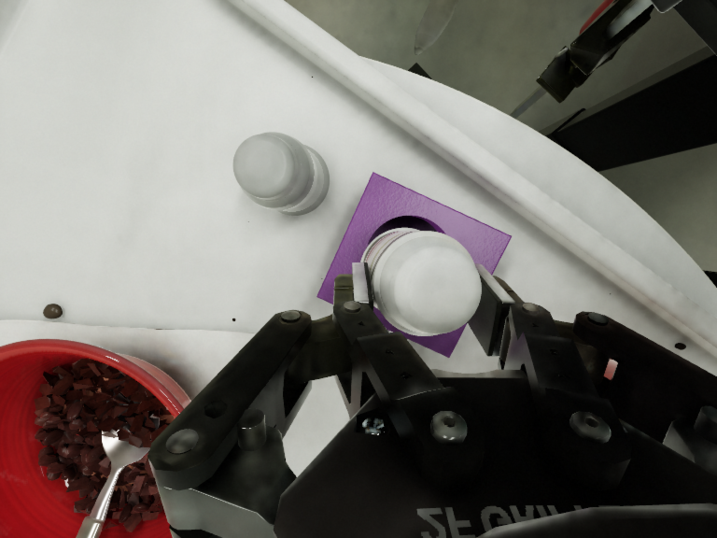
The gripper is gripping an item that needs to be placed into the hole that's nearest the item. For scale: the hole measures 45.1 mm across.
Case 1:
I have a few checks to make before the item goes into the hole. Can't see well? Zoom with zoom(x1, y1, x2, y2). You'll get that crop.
zoom(310, 180, 490, 360)
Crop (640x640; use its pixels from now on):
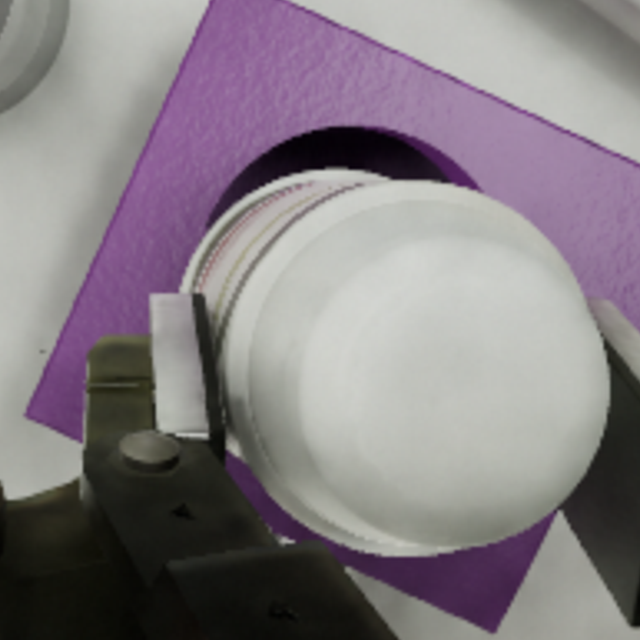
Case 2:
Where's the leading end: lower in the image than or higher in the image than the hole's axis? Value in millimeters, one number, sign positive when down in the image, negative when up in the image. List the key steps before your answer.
Leading end at (331, 328), hole at (351, 284)
Gap along the axis ≈ 6.6 mm
Pushed straight in, it lands at (328, 322)
Its miss has a component of 38.1 px down in the image
Scale that way ≈ 6.95 px/mm
Offset = 38.1 / 6.95 = 5.5 mm
So: 5.5
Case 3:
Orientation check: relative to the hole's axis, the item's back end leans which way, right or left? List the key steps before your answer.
Leading end at (331, 328)
50 mm back along its center line: (411, 370)
If it were straight, that would be at (360, 394)
The difference has a component of 51.6 px right
At about 9.66 px/mm, that's 51.6 / 9.66 = 5.3 mm
Its back end leans asin(5.3 / 50) = 6° that way, so its leading end points left
So: right
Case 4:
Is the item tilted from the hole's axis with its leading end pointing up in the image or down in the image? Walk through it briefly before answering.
Leading end at (331, 328)
50 mm back along its center line: (411, 370)
If it were straight, that would be at (360, 394)
The difference has a component of 23.5 px up in the image
At about 9.51 px/mm, that's 23.5 / 9.51 = 2.5 mm
Its back end leans asin(2.5 / 50) = 3° that way, so its leading end points down in the image
So: down
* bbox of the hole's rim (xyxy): [195, 126, 509, 438]
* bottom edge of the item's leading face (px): (330, 485)
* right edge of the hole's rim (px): (510, 285)
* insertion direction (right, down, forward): [0.05, -0.13, 0.99]
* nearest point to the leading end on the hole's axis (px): (354, 289)
